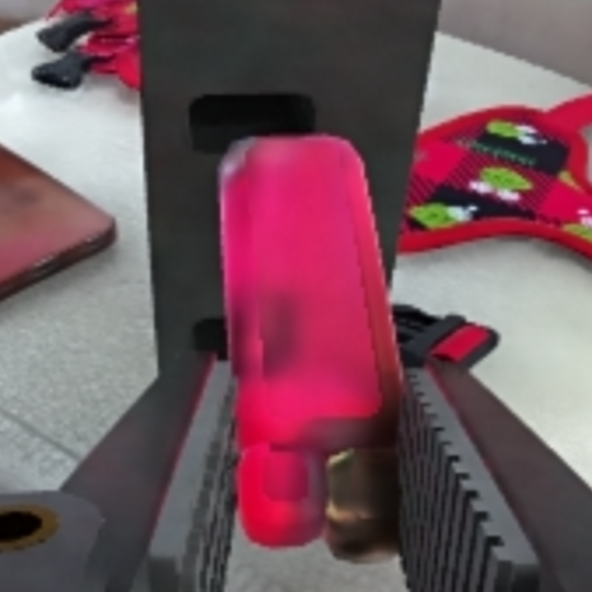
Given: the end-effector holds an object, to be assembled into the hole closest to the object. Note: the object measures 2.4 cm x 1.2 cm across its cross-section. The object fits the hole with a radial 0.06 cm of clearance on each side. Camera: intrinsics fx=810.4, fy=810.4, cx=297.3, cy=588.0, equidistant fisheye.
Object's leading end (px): (287, 152)
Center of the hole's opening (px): (251, 123)
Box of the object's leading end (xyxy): [229, 130, 344, 174]
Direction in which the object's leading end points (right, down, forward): [-0.09, -0.95, 0.29]
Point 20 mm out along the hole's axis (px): (263, 168)
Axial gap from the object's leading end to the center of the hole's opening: 20.9 mm
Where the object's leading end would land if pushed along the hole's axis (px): (272, 106)
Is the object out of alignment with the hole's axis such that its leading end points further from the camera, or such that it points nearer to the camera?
Nearer
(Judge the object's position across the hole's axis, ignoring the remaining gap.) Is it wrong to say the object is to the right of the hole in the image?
No
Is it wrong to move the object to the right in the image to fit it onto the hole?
Yes
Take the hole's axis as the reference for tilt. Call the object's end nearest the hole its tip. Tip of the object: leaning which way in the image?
Right
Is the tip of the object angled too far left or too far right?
Too far right
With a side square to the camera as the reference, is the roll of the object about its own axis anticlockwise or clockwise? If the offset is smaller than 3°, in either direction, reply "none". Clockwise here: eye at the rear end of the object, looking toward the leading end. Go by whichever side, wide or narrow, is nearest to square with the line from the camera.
Clockwise
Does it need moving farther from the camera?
Yes.
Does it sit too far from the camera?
No.
